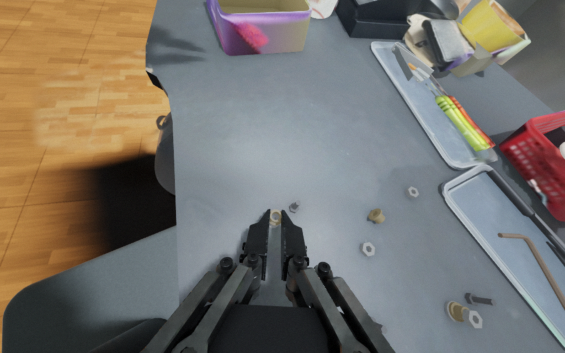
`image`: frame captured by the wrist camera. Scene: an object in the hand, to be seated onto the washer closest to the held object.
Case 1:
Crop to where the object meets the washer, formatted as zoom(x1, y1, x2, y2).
zoom(210, 170, 310, 270)
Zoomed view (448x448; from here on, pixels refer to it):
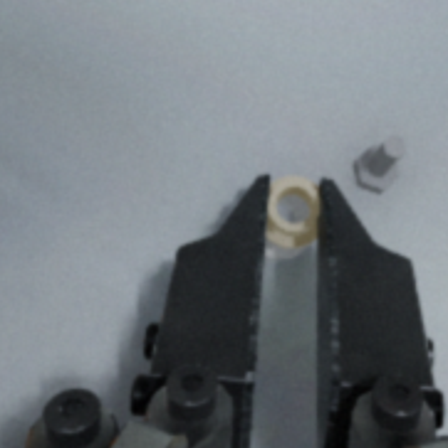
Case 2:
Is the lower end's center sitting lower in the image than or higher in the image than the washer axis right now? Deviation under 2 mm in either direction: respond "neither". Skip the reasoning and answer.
neither
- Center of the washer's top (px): (280,218)
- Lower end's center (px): (292,212)
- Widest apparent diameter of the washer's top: 78 px
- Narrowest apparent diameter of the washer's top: 76 px
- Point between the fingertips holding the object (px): (294,181)
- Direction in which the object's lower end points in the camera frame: [-0.08, 0.36, 0.93]
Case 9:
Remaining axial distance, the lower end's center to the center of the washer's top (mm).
Can't tell exactly from nearly end-on: probably 0 to 12 mm. A side view would help.
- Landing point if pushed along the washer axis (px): (287,220)
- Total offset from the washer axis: 2 mm
